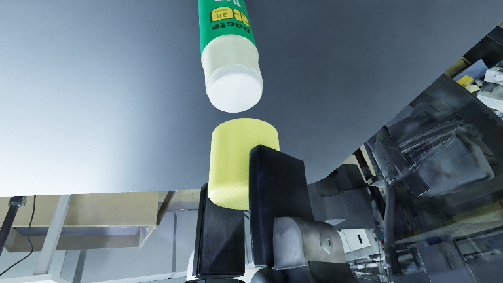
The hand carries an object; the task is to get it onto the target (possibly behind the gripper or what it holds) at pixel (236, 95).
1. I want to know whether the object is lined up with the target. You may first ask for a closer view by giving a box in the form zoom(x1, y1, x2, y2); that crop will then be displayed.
zoom(130, 30, 330, 230)
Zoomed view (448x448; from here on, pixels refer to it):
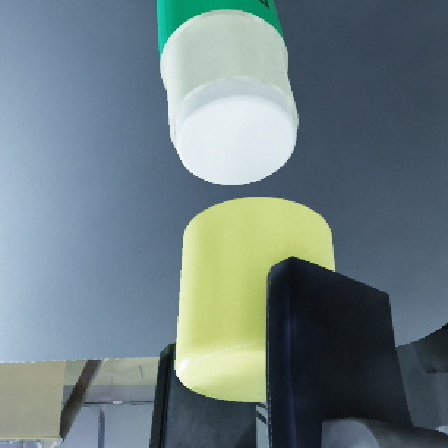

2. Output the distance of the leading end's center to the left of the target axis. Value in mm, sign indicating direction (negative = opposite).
-0.9

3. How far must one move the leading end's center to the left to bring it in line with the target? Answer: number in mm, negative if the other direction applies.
0.9

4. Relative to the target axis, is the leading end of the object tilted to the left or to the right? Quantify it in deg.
7.0° right

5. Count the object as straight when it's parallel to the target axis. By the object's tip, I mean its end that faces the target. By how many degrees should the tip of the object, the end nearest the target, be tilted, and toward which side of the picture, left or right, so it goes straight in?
7.0° to the left

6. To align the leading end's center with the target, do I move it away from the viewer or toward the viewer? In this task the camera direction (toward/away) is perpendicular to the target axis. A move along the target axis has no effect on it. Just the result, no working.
toward

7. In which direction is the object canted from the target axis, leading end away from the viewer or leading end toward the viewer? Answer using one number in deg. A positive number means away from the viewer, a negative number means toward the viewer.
-0.7

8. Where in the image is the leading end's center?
[257, 242]

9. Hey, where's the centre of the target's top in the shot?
[237, 146]

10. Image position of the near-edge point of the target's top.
[229, 98]

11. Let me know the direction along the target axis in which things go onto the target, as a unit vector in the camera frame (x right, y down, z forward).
[-0.15, -0.82, 0.55]

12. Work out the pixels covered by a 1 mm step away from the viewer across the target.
3.5

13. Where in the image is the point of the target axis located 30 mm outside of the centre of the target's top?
[257, 269]

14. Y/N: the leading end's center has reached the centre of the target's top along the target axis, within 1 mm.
no

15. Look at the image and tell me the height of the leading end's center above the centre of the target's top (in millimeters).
15.7

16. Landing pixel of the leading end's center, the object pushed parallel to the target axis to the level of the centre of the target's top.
[248, 185]

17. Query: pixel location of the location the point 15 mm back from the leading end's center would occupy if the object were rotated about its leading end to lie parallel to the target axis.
[268, 305]

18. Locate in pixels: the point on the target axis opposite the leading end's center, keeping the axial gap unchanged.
[247, 205]
